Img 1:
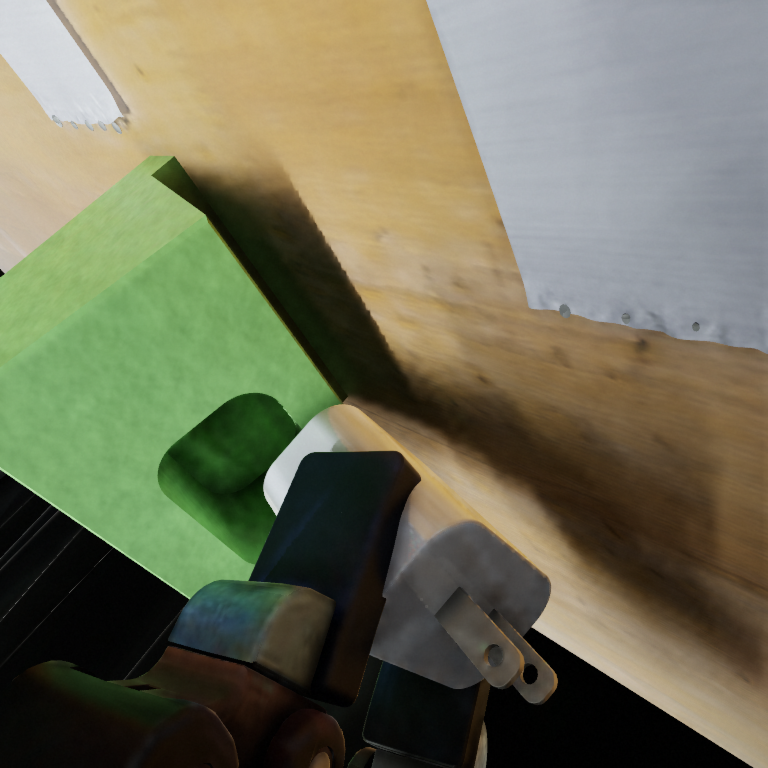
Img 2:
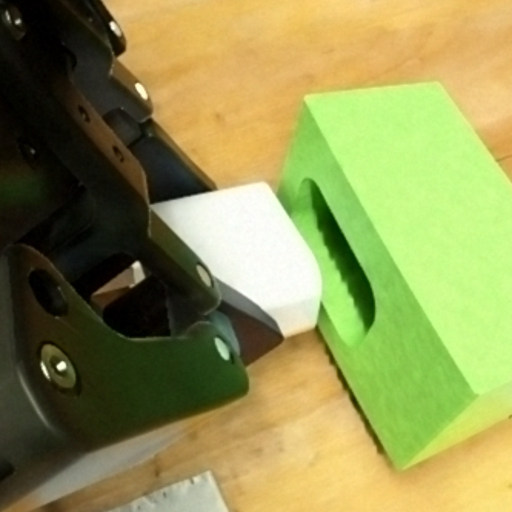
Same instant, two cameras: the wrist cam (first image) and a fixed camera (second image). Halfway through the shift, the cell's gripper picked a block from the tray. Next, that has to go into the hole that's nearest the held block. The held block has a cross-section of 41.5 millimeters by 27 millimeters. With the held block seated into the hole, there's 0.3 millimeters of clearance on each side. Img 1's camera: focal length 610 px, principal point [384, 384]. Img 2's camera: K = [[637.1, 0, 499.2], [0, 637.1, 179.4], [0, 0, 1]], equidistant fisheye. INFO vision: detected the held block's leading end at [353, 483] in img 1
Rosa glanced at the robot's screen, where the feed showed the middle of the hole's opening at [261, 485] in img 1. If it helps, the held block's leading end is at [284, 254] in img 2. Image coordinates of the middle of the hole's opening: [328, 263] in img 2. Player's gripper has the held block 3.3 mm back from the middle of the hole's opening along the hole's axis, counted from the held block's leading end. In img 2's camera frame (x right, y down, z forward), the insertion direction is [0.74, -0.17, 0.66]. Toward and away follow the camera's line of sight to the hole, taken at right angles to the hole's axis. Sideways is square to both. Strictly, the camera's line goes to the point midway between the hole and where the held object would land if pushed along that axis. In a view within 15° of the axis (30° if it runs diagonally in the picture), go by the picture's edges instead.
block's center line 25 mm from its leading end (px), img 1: [414, 553]
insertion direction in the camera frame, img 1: [-0.51, -0.42, 0.76]
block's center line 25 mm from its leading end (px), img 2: [199, 276]
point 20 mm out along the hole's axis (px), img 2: [255, 282]
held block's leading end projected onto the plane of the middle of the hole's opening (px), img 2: [295, 251]
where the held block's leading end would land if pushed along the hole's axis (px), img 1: [346, 475]

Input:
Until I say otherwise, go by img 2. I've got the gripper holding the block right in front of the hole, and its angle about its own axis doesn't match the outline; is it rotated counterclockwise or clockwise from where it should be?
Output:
It's rotated 11° counterclockwise from where it should be.

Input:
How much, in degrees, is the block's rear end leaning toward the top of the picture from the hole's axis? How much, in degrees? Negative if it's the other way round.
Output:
-1

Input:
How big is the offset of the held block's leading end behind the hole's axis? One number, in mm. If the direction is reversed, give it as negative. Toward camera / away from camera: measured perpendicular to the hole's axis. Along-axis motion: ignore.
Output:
19.7

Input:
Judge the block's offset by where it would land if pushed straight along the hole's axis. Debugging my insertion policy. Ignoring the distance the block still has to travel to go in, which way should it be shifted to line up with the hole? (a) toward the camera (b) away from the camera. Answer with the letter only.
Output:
a

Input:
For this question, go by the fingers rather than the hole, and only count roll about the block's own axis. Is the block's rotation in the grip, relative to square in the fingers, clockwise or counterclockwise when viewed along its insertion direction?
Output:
Counterclockwise

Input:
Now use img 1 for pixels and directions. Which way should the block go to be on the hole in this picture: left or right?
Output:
left

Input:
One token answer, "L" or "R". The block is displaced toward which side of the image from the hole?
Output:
R
